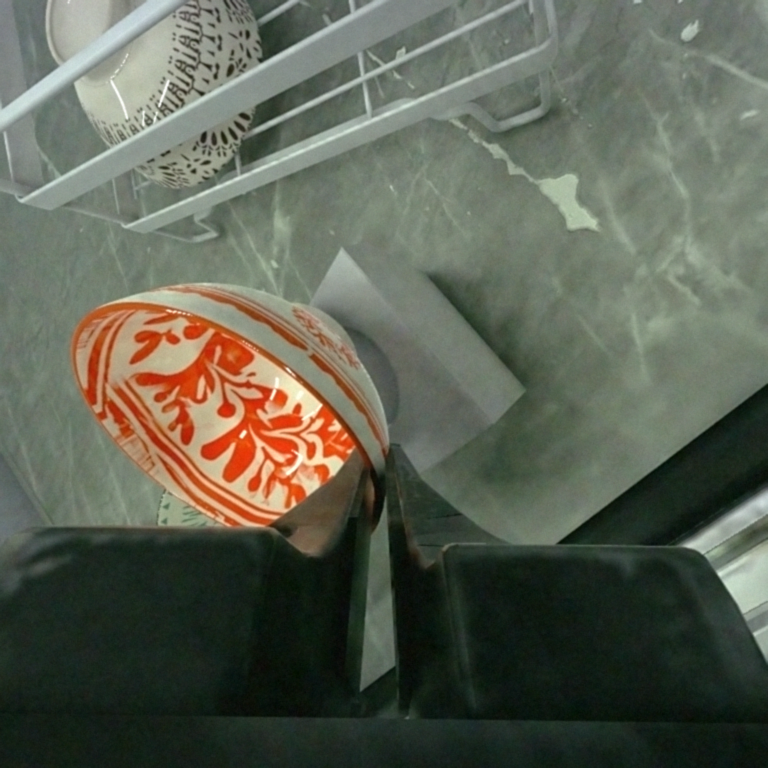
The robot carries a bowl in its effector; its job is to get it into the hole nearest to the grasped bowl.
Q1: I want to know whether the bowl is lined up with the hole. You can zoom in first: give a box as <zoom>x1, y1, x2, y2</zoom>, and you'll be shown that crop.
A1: <zoom>40, 190, 440, 590</zoom>
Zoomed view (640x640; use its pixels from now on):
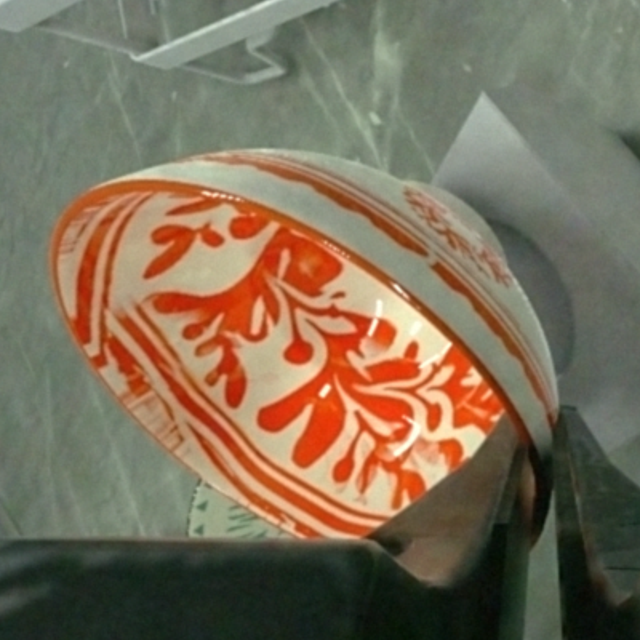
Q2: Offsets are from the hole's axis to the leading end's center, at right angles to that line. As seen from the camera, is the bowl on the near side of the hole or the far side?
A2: far
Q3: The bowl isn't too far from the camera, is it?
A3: Yes, it is.
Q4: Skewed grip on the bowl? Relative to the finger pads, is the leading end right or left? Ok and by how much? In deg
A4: right, 19°
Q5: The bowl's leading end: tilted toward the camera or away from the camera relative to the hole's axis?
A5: away
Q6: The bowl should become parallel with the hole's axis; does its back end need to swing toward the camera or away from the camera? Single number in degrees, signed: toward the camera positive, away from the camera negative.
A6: -5
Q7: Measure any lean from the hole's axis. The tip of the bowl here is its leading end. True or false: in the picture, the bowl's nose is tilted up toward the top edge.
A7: True
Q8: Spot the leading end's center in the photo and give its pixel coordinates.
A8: (431, 254)
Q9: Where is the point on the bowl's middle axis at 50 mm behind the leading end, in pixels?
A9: (328, 378)
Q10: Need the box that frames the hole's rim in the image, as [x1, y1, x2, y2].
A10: [429, 217, 575, 394]
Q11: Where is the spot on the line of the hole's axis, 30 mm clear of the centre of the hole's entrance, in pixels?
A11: (420, 350)
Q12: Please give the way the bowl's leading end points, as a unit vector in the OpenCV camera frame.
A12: [0.34, -0.62, 0.71]
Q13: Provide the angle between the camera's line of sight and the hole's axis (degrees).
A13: 47°
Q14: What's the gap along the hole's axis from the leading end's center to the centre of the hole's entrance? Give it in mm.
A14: 9 mm
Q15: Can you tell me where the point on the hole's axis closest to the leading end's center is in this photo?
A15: (477, 319)
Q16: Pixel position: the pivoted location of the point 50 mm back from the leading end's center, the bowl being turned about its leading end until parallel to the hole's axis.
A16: (271, 318)
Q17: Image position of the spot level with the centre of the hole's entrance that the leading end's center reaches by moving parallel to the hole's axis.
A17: (452, 246)
